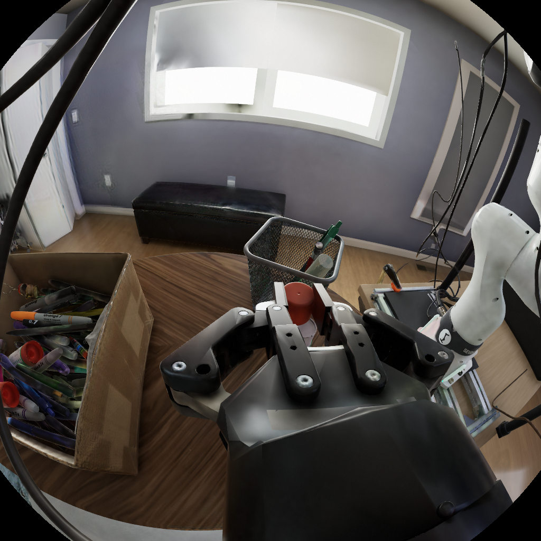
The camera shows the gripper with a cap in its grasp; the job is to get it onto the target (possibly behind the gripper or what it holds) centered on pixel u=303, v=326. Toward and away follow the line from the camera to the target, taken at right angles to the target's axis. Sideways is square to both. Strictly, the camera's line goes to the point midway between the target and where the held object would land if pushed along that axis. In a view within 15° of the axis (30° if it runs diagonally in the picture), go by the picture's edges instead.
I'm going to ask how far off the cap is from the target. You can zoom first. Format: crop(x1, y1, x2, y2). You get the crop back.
crop(240, 270, 340, 370)
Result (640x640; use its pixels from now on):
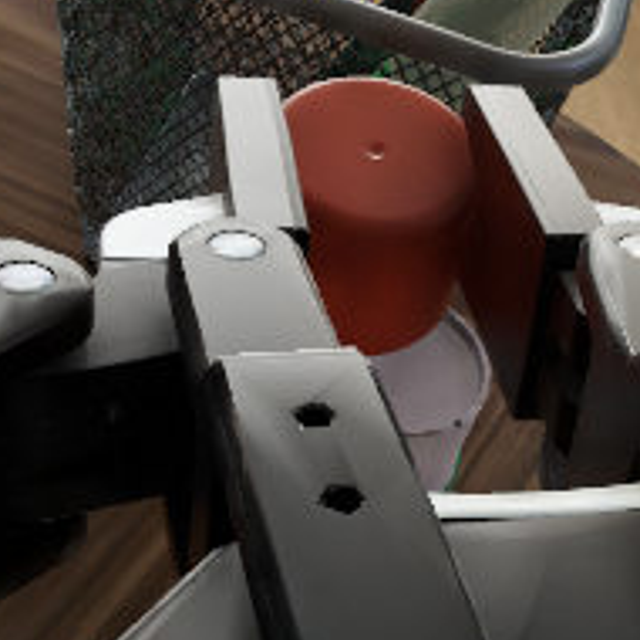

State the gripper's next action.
Swing the cap's back end 4.0° right, pivoting on its lower end. Shift the cap 11 mm right. Then push it straight on.
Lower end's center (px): (347, 272)
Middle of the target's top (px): (403, 360)
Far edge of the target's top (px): (426, 295)
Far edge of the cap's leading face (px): (376, 200)
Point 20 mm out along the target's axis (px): (443, 264)
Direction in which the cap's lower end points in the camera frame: [-0.07, 0.77, 0.64]
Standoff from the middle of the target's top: 12 mm
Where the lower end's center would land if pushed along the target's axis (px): (327, 330)
